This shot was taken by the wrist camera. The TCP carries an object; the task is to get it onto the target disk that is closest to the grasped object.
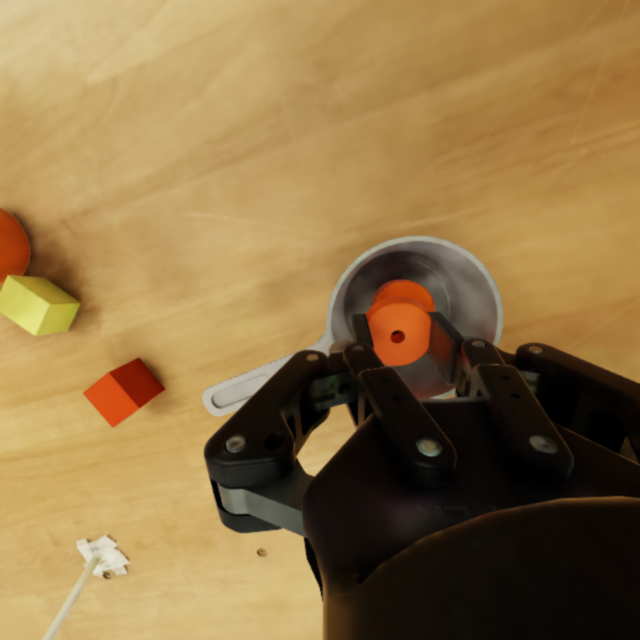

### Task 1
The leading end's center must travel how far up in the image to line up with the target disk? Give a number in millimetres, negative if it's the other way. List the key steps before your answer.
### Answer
Leading end at (394,327), target disk at (403,311)
Gap along the axis ≈ 25.0 mm
Pushed straight on, it lands at (389,318)
Its miss has a component of 7.6 px down in the image
Scale that way ≈ 1.6 px/mm
Offset = 7.6 / 1.6 = 4.7 mm
Final answer: 4.7
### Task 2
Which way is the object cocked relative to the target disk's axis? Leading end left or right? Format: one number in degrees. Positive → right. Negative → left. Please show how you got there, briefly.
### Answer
Leading end at (394,327)
10 mm back along its center line: (398,336)
If it were straight, that would be at (396,332)
The difference has a component of 1.9 px right
At about 1.99 px/mm, that's 1.9 / 1.99 = 1.0 mm
Its back end leans asin(1.0 / 10) = 6° that way, so its leading end points left
Final answer: -6
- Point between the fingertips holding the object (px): (394,328)
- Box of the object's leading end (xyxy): [360, 295, 428, 357]
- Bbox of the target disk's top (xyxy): [373, 281, 434, 339]
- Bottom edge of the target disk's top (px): (402,340)
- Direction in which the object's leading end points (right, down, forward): [0.01, -0.41, 0.91]
